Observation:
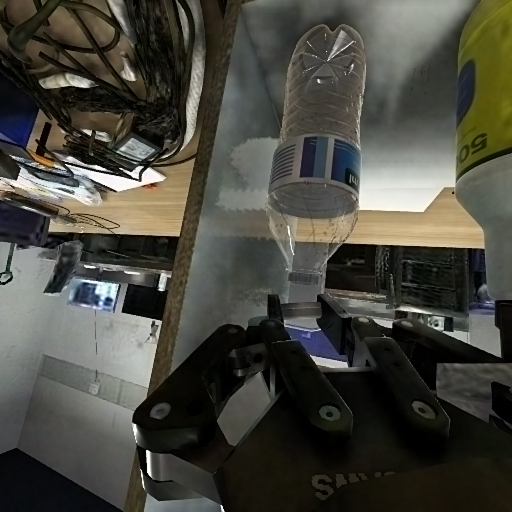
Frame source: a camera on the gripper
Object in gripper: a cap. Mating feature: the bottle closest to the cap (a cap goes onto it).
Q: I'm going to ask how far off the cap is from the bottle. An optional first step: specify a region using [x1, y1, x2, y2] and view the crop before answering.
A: [260, 250, 360, 350]
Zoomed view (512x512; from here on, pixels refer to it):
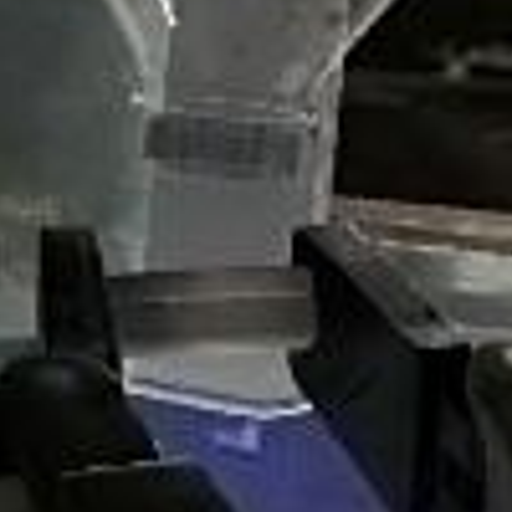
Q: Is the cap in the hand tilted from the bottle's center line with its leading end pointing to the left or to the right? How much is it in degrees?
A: left, 11.0°
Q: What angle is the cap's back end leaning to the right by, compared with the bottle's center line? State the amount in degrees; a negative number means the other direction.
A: +11.0
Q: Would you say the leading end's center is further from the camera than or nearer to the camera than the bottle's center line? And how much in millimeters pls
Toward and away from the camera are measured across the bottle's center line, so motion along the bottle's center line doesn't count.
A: Unclear from this view: somewhere between 32.0 mm nearer and 4.0 mm nearer. I'd look again from closer, or from another side.
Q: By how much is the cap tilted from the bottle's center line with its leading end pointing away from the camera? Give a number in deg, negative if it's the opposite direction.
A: +0.9
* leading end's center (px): (202, 273)
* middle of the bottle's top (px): (216, 170)
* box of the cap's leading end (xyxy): [97, 265, 311, 280]
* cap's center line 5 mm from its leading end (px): (205, 314)
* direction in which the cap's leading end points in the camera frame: [-0.05, -0.97, 0.23]
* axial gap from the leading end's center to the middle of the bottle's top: 14.2 mm
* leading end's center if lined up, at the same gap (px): (205, 276)
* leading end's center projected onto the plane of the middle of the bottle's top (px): (214, 160)
